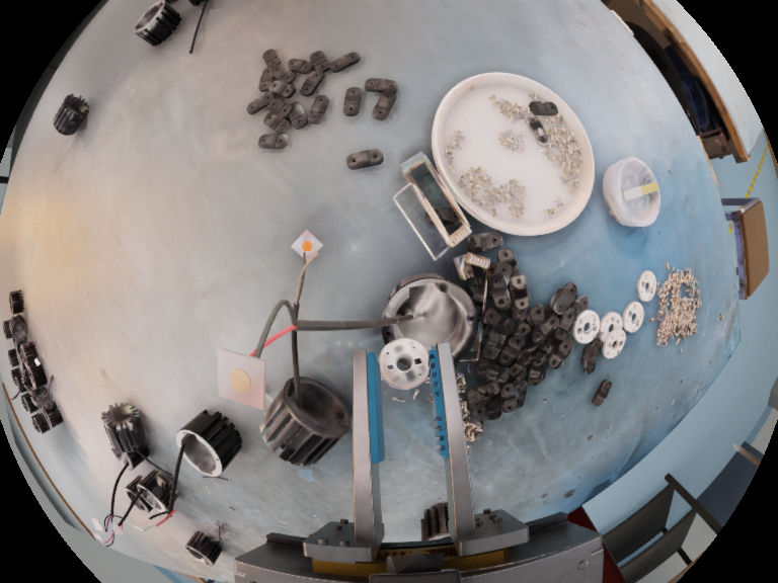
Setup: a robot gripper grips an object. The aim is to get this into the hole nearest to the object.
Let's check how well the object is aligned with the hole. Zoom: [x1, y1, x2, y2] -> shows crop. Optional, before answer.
[280, 220, 540, 480]
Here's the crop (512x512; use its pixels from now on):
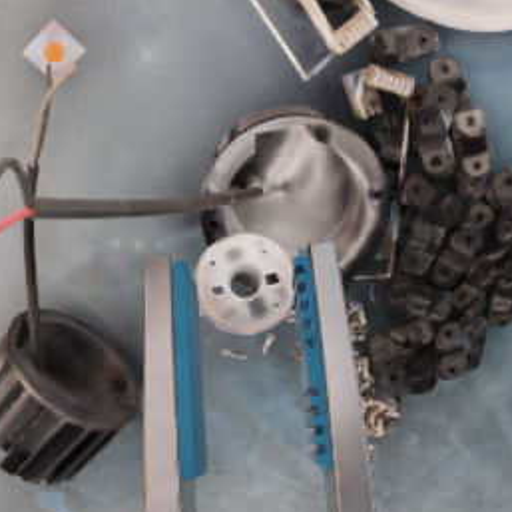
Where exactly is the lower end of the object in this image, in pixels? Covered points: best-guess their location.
(244, 283)
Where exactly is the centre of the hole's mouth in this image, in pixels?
(296, 211)
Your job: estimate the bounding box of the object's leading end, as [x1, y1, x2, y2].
[193, 233, 295, 331]
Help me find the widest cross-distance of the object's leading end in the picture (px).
103 px
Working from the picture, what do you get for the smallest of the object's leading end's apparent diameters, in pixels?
97 px
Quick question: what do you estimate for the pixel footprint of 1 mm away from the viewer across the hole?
3.7
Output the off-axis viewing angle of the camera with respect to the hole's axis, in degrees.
16°
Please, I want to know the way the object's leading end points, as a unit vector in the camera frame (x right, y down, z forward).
[0.05, -0.02, 1.00]
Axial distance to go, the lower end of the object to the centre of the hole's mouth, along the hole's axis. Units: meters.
0.0109 m
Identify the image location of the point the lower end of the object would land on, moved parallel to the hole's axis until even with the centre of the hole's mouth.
(245, 268)
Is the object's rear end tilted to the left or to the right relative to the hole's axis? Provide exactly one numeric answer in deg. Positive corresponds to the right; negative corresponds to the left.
+1
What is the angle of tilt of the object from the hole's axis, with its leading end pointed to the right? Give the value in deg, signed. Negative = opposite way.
-1
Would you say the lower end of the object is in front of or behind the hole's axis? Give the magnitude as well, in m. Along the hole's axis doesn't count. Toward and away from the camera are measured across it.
Behind, 0.0139 m
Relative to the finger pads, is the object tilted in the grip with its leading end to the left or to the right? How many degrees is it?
Hard to tell from this view: somewhere between 13° left and 29° right. I'd look again from closer, or from another side.
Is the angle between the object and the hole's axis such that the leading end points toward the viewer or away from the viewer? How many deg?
Away, 6°
